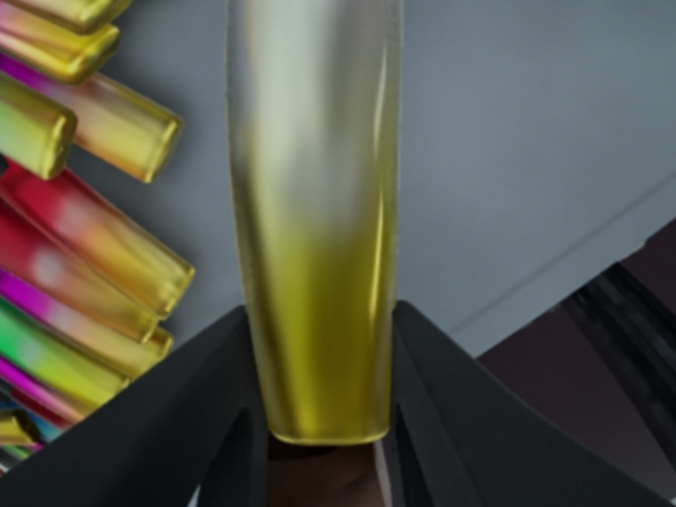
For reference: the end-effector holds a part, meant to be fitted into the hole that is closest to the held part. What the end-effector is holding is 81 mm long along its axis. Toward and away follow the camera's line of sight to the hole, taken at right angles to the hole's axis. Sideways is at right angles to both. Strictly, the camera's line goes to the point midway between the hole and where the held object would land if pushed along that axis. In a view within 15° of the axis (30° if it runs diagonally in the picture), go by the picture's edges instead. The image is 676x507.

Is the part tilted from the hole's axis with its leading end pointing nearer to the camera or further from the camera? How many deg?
4 deg nearer
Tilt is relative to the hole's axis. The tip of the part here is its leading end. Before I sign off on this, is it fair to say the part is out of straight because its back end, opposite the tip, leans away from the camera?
Yes
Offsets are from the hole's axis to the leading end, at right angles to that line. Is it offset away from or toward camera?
Toward
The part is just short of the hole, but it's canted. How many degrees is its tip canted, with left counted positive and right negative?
+9°
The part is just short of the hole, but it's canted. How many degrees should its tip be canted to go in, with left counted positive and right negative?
-9°
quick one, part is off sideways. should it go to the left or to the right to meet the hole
to the left
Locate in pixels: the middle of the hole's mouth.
(285, 434)
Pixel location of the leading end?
(330, 428)
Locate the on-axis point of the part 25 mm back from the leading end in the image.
(319, 291)
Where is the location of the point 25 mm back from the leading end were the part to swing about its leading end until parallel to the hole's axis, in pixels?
(293, 304)
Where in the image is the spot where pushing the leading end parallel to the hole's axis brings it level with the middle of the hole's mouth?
(335, 441)
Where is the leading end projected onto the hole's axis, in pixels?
(279, 420)
